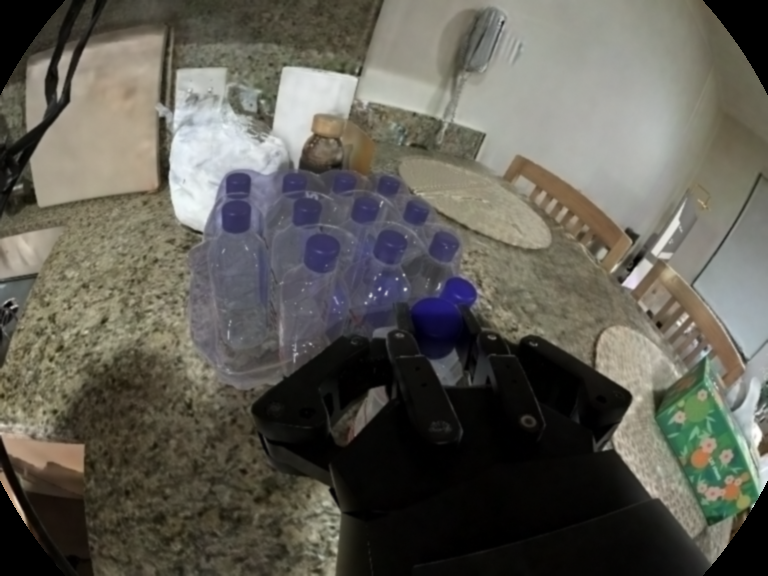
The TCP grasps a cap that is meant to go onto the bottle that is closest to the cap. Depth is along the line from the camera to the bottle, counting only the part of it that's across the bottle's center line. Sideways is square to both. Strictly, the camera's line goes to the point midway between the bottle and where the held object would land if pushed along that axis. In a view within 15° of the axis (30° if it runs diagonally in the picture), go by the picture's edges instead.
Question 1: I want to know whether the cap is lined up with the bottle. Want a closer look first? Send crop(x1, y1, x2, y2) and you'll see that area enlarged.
crop(340, 280, 490, 430)
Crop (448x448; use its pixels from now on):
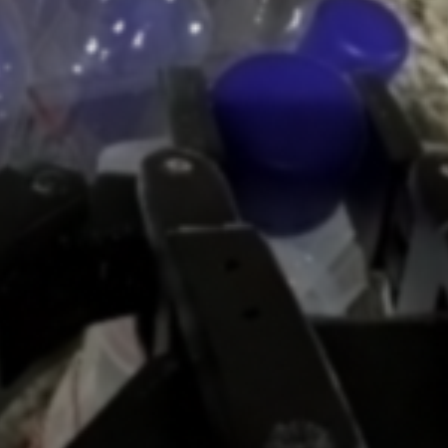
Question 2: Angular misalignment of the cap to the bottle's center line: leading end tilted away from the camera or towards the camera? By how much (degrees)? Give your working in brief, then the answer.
Leading end at (270, 173)
20 mm back along its center line: (289, 106)
If it were straight, that would be at (313, 104)
The difference has a component of 12.6 px towards the camera
At about 3.77 px/mm, that's 12.6 / 3.77 = 3.3 mm
Its back end leans asin(3.3 / 20) = 9° that way, so its leading end points away from the camera
Answer: Away, 9°
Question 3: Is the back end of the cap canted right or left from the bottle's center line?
Left
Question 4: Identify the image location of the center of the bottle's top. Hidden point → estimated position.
(317, 258)
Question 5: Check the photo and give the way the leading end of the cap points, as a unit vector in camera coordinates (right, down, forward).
[-0.05, 0.71, 0.71]
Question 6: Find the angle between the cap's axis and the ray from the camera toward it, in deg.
37°
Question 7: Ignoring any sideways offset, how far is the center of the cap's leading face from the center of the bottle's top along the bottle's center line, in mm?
17.5 mm
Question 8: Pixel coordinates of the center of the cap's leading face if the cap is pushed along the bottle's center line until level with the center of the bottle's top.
(237, 224)
